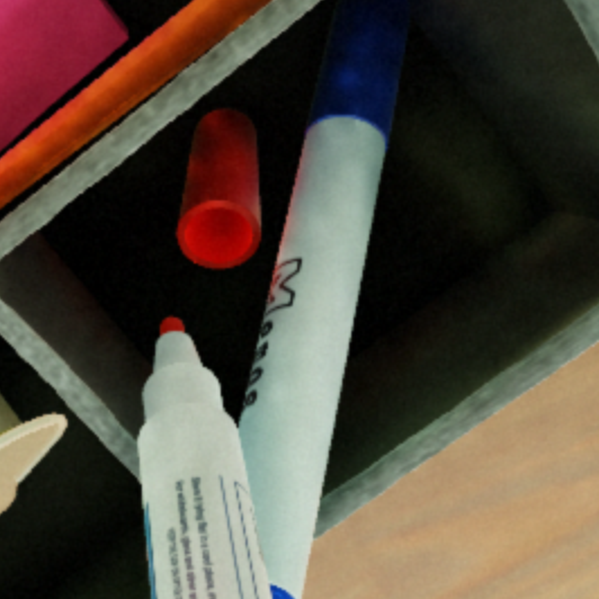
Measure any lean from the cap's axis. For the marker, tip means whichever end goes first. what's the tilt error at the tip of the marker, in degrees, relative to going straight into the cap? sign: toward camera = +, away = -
-2°

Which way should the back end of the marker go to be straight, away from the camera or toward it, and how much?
Away from the camera, 2 degrees.

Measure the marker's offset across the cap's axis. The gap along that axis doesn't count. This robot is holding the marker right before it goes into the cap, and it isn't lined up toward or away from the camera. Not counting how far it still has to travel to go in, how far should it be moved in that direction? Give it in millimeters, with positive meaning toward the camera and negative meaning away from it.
-2 mm

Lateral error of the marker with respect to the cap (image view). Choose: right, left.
Left

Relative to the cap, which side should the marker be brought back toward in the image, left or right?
Right

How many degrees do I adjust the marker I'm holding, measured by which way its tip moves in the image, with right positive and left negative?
8°
